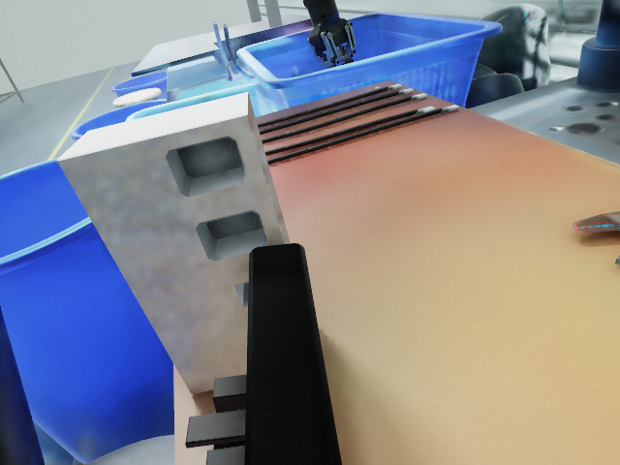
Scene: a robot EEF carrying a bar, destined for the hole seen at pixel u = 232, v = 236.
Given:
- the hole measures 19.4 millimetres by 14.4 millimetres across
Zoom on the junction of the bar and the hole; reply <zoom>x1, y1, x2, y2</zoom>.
<zoom>90, 160, 380, 450</zoom>
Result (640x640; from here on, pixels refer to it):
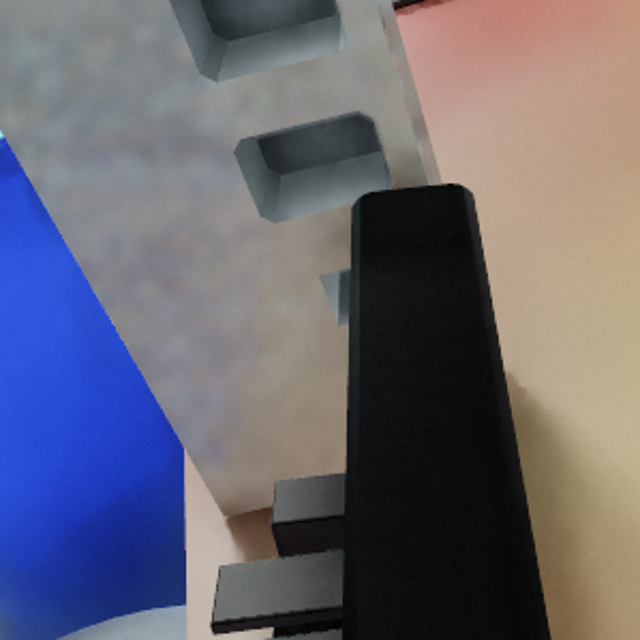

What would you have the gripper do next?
Twist the bar 9° counterclockwise, as seen from its rear end. Move the bar 13.4 mm left and 3.6 mm towards the camera. Then slide it straight in.

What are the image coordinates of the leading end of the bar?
(415, 215)

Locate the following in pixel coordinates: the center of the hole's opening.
(315, 168)

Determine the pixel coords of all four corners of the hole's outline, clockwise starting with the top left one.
(228, 142), (369, 107), (396, 194), (264, 226)

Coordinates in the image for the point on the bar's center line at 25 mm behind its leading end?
(425, 345)

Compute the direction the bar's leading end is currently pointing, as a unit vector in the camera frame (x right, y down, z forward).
[-0.11, -0.54, 0.84]

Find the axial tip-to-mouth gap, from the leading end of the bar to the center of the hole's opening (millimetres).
6.7

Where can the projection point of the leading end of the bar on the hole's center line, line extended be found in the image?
(313, 195)

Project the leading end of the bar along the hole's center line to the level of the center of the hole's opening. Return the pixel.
(412, 188)
